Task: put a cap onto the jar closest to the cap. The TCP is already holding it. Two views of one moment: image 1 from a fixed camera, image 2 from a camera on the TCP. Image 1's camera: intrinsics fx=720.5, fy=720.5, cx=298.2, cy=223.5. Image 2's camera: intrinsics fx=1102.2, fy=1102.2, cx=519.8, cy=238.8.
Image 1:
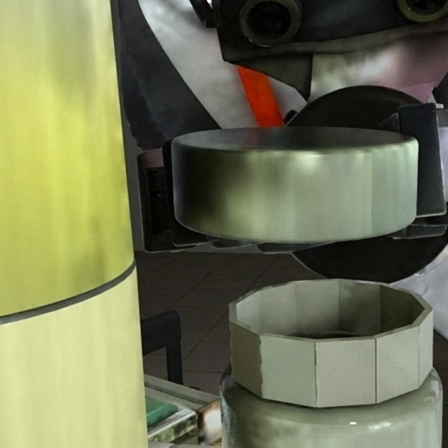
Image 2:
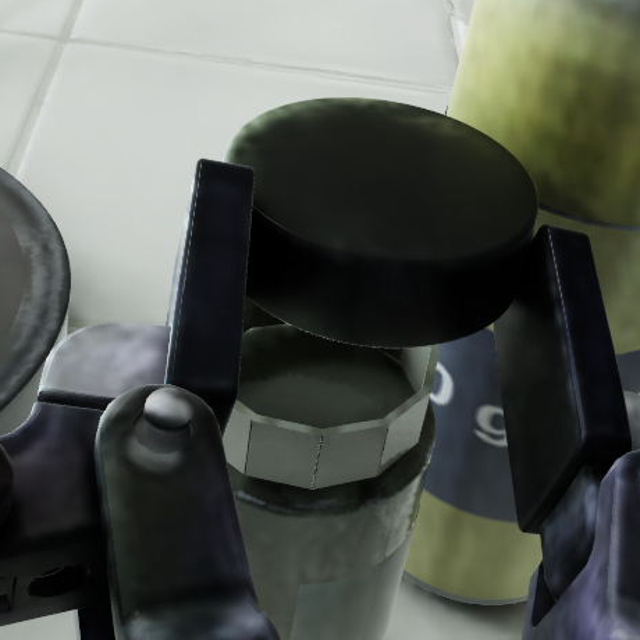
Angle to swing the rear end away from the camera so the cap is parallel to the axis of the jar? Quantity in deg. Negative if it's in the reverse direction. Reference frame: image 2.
-1

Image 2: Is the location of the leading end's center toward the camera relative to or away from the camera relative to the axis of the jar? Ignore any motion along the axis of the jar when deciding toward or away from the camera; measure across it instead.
away

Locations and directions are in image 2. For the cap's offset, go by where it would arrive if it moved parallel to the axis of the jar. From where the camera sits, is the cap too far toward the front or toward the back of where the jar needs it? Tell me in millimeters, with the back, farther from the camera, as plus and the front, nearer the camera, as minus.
+1.6 mm

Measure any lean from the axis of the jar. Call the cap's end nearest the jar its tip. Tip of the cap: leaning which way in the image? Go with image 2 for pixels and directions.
Right

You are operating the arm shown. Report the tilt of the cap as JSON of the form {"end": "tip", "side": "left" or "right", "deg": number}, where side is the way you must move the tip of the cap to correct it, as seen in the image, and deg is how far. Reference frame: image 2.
{"end": "tip", "side": "left", "deg": 2}

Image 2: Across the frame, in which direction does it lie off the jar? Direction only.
right

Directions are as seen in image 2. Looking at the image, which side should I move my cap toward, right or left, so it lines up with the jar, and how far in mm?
Left, 5.5 mm
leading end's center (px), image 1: (294, 214)
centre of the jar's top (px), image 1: (327, 306)
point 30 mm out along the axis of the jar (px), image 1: (325, 147)
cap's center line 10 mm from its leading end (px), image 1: (294, 161)
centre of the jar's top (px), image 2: (318, 343)
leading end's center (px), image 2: (372, 253)
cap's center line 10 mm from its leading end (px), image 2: (381, 196)
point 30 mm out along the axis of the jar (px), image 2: (345, 182)
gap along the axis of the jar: 17.6 mm
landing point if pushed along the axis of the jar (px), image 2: (355, 342)
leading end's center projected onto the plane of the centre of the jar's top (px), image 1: (297, 306)
